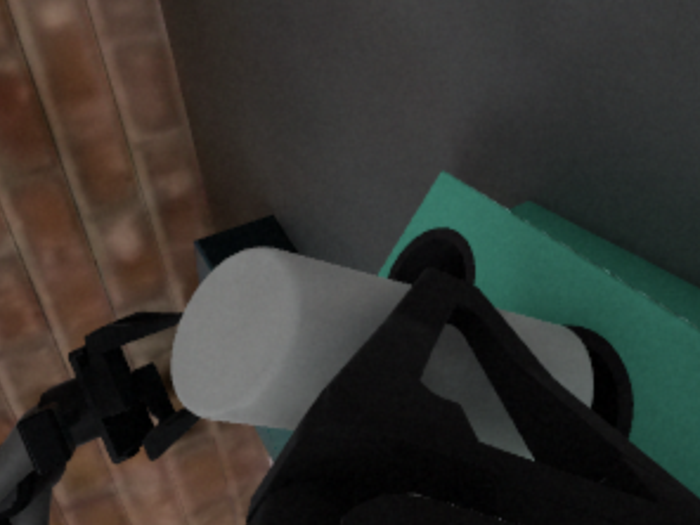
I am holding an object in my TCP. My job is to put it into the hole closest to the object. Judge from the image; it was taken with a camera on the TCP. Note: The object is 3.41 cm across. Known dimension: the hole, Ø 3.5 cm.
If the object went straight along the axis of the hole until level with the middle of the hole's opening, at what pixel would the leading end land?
(560, 394)
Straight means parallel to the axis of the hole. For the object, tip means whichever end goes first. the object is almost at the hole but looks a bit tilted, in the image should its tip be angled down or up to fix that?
its tip should be angled down.
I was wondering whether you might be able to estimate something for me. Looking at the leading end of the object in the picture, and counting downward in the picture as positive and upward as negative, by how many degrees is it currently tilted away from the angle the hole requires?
-3.9°
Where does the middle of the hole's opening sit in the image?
(559, 406)
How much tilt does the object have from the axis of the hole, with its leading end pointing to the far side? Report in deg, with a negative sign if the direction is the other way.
-15.4
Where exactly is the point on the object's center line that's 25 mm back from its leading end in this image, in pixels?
(472, 375)
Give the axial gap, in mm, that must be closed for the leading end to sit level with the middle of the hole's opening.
5 mm
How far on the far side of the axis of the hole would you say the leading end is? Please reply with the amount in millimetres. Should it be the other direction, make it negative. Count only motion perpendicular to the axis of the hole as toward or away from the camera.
+1
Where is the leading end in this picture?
(550, 391)
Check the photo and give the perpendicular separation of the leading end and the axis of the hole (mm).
3
